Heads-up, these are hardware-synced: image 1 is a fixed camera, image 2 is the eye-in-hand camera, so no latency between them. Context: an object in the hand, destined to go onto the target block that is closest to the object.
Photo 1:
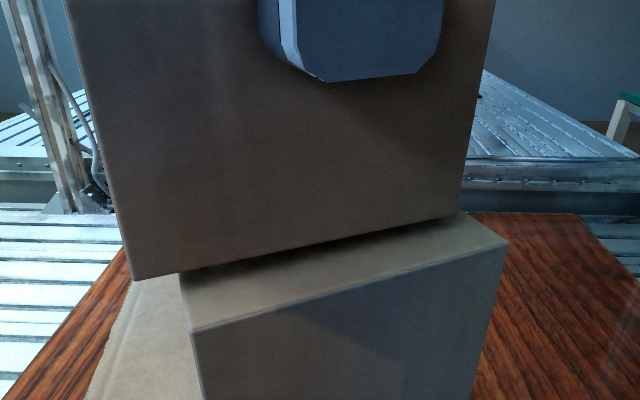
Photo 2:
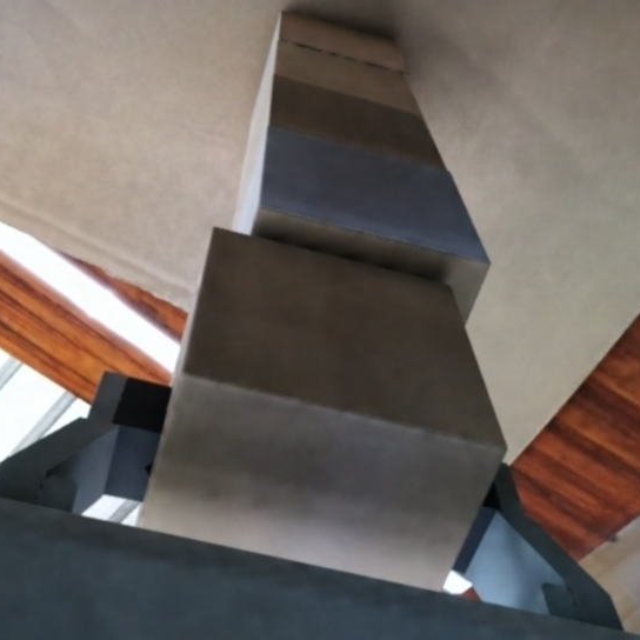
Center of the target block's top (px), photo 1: [310, 203]
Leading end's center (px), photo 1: [270, 179]
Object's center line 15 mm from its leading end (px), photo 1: [268, 116]
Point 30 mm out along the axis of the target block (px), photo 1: [308, 65]
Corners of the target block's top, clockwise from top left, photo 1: [158, 175], [365, 144], [512, 241], [187, 333]
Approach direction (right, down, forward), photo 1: [0.00, 0.89, 0.47]
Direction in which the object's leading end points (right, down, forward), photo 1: [-0.02, 0.89, 0.46]
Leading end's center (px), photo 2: [298, 359]
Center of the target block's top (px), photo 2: [340, 339]
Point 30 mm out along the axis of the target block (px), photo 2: [346, 415]
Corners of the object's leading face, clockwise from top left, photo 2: [212, 224], [451, 284], [374, 477], [157, 428]
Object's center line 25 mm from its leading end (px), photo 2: [300, 423]
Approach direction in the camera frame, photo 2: [0.01, -0.39, 0.92]
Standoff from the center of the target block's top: 3.3 mm
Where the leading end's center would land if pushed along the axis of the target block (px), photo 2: [298, 351]
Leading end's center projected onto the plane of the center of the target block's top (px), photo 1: [271, 191]
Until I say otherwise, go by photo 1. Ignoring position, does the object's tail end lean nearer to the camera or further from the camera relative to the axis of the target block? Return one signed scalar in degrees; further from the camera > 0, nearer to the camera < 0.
0
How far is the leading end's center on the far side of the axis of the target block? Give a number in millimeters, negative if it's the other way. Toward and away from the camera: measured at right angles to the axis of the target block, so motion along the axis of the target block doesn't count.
6.6
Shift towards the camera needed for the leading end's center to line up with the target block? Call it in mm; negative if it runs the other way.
6.6
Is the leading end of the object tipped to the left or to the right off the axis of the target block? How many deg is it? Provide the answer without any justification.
1° left
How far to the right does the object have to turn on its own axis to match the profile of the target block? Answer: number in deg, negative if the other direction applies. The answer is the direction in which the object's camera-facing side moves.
1
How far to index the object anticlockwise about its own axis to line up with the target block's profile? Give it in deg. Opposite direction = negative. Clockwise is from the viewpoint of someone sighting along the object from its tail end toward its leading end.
1
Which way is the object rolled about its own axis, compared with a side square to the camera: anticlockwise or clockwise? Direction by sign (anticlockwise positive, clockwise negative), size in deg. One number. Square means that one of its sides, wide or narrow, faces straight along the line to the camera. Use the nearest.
15
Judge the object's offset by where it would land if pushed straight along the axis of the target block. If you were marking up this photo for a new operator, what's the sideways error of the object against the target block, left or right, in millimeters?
Left, 8.8 mm
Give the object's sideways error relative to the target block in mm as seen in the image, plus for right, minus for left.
-8.8 mm
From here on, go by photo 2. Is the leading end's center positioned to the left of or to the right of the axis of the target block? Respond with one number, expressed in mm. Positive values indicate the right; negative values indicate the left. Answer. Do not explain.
-10.6
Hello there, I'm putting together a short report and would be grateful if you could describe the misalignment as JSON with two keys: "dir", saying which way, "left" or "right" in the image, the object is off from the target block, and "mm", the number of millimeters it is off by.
{"dir": "left", "mm": 10.6}
